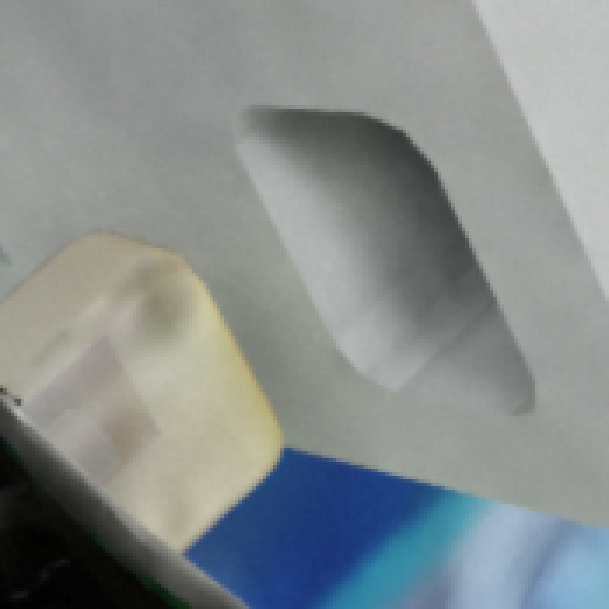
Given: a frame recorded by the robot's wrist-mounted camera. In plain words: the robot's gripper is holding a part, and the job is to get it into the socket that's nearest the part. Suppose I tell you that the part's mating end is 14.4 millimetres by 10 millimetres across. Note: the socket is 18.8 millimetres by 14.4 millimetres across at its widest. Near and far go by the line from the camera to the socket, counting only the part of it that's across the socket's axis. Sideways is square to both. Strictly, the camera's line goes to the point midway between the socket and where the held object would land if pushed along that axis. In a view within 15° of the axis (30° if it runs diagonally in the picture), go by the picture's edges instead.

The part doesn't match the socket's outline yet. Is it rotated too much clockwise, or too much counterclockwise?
It's rotated too much clockwise.
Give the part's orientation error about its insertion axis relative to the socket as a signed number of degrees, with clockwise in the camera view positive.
3°
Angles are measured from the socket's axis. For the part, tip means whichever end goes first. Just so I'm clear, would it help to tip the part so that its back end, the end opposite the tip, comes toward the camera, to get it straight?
Yes
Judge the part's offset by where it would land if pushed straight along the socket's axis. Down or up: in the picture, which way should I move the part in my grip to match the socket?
down
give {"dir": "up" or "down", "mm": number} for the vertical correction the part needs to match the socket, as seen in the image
{"dir": "down", "mm": 3.8}
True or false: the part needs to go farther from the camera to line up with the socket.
False
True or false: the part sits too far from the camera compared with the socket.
True
